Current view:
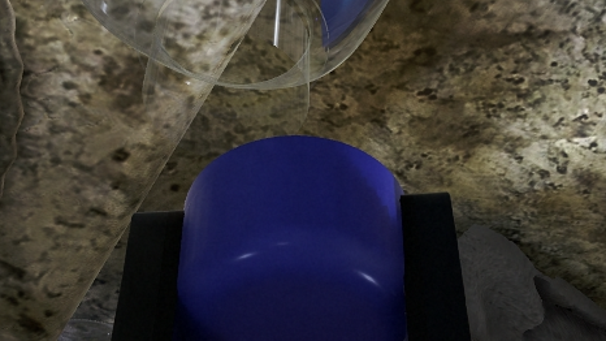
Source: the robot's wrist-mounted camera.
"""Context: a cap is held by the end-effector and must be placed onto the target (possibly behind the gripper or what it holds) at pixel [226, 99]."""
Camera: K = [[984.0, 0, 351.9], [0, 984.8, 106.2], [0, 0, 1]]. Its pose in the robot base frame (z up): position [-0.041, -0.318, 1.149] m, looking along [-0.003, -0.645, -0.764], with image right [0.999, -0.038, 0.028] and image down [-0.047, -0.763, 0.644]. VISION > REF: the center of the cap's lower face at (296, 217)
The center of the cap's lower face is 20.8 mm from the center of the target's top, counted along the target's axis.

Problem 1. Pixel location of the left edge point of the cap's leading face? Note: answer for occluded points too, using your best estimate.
(184, 211)

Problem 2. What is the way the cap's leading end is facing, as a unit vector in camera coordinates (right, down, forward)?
[-0.03, -0.63, 0.77]

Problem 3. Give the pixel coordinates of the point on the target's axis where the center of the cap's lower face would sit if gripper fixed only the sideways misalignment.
(215, 196)

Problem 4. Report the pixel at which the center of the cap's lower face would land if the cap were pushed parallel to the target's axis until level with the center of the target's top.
(298, 120)

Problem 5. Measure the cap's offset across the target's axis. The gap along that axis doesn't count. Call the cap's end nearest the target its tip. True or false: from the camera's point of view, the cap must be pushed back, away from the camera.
False

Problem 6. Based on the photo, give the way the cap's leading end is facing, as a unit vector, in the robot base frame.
[0.00, -0.01, -1.00]
